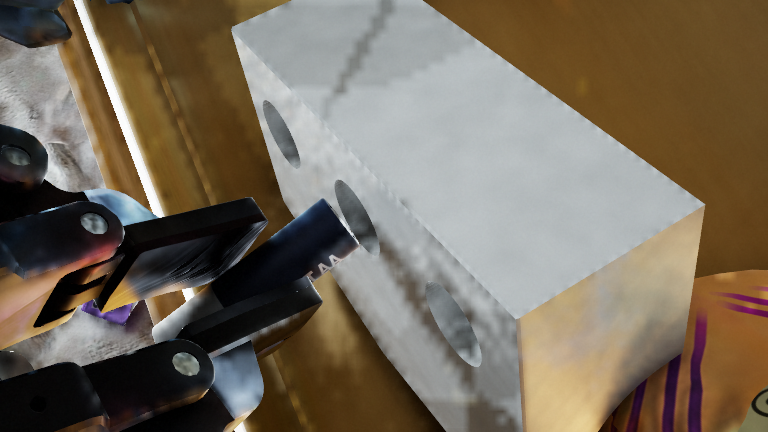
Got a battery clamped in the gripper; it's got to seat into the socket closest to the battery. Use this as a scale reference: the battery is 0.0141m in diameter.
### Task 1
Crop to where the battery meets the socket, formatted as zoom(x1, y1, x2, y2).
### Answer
zoom(160, 100, 420, 360)
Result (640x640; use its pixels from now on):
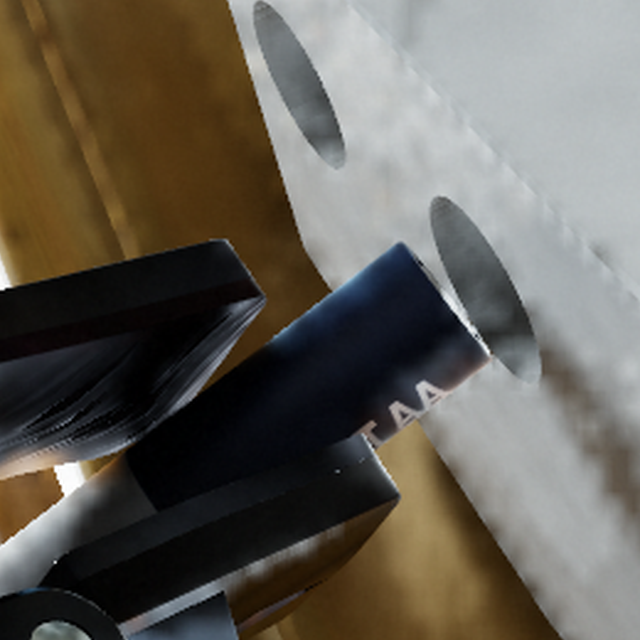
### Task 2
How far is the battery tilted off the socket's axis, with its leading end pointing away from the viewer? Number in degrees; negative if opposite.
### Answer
-16
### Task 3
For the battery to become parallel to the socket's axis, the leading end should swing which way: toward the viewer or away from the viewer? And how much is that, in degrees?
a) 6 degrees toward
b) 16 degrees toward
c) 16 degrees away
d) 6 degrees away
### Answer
c
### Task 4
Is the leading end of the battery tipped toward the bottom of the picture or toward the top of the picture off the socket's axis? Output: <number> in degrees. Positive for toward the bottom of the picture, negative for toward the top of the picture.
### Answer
-9
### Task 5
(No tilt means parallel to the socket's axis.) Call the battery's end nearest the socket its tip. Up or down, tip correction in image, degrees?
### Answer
Down 9°
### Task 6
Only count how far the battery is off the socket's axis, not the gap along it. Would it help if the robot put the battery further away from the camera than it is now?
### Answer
Yes
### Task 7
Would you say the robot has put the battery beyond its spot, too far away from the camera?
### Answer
No
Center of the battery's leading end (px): [449, 297]
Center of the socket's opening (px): [484, 290]
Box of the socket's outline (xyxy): [429, 195, 540, 383]
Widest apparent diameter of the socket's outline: 212 px
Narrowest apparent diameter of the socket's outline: 55 px
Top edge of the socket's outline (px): [433, 196]
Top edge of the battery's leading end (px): [403, 237]
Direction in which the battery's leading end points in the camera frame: [0.79, -0.61, 0.00]
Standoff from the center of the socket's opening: 3.8 mm
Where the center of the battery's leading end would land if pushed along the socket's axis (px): [484, 279]
